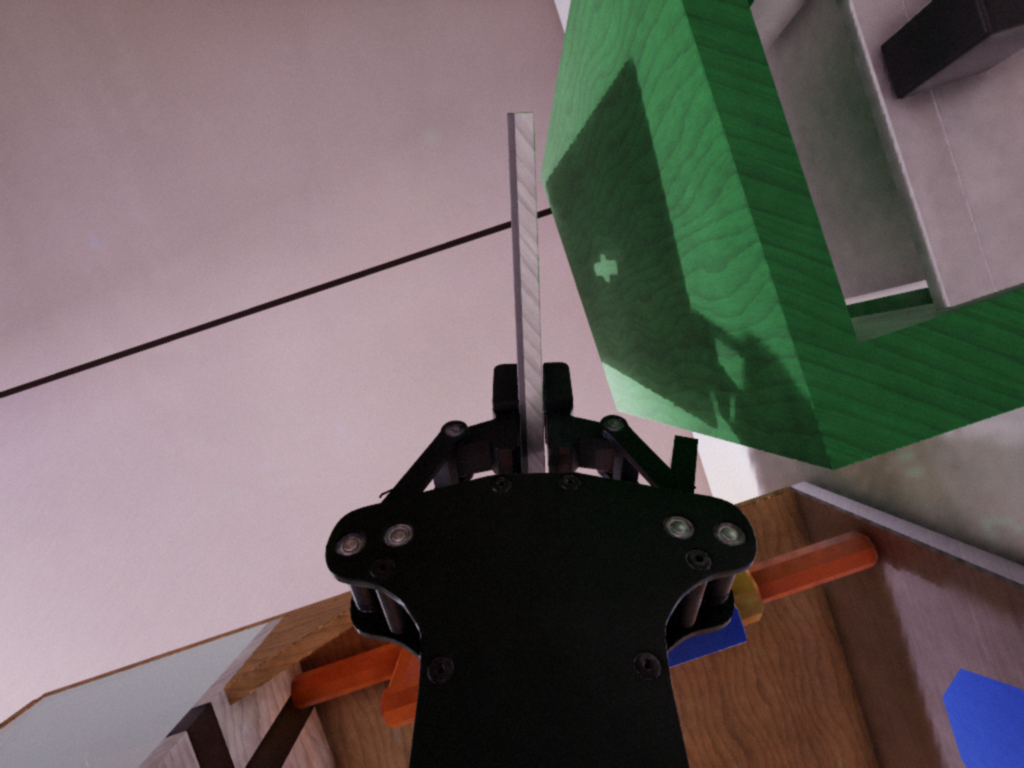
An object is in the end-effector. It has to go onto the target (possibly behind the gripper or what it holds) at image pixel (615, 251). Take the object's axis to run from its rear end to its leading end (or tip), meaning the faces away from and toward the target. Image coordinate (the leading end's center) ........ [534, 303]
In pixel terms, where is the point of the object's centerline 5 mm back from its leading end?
[523, 304]
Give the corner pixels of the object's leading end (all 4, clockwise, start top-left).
[534, 111], [546, 511], [534, 384], [528, 195]
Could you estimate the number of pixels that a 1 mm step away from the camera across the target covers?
0.7
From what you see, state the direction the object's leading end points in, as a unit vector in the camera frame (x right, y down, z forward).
[1.00, -0.04, -0.03]
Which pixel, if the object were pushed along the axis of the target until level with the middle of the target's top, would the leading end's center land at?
[610, 278]
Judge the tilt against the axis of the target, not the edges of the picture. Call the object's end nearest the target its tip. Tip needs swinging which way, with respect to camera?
Away from the camera.
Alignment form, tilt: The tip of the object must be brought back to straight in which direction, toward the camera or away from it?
The tip must be brought back 5° away from the camera.
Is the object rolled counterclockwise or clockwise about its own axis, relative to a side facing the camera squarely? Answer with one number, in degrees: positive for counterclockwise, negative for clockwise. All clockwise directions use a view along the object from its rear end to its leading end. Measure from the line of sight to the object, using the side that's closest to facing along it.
-4
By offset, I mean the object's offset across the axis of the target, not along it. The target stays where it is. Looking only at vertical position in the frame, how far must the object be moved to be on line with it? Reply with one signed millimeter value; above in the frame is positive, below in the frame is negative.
+9.9 mm
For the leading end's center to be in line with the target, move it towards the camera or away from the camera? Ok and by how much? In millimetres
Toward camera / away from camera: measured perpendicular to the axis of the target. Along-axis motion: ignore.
Towards, 19.9 mm
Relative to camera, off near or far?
Far
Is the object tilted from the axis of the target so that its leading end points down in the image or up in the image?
Down
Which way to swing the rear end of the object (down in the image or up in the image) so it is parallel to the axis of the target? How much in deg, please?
Down, 16°
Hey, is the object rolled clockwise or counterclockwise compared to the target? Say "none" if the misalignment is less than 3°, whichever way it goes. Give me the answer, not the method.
Clockwise
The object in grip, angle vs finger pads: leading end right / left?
Right
